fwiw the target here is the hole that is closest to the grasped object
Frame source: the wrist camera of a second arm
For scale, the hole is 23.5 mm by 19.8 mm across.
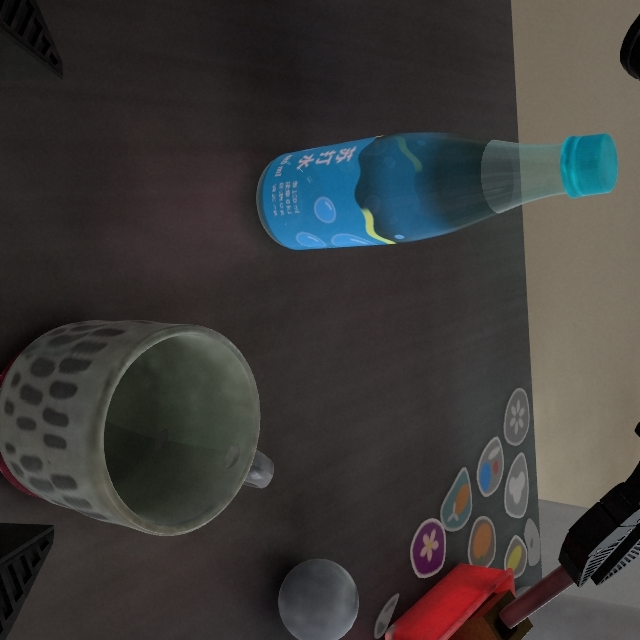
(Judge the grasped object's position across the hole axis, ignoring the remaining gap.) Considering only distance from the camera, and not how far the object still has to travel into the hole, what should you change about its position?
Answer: Move it closer to the camera
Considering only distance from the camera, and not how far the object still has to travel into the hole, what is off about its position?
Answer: It is too far from the camera
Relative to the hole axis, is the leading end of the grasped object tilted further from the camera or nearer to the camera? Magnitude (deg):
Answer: nearer, 5°
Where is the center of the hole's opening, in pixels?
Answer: [505, 625]
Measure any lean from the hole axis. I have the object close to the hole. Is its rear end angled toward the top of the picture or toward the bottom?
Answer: Top
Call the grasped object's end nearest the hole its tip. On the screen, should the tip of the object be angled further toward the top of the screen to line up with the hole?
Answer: Yes
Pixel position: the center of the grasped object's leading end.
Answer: [508, 617]
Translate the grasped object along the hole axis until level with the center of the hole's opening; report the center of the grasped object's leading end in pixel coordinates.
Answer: [505, 618]
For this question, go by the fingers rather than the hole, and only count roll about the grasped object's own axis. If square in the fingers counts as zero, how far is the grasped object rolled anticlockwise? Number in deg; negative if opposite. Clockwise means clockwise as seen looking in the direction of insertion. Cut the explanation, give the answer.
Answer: 24
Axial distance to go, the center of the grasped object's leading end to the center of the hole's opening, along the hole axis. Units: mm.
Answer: 4 mm
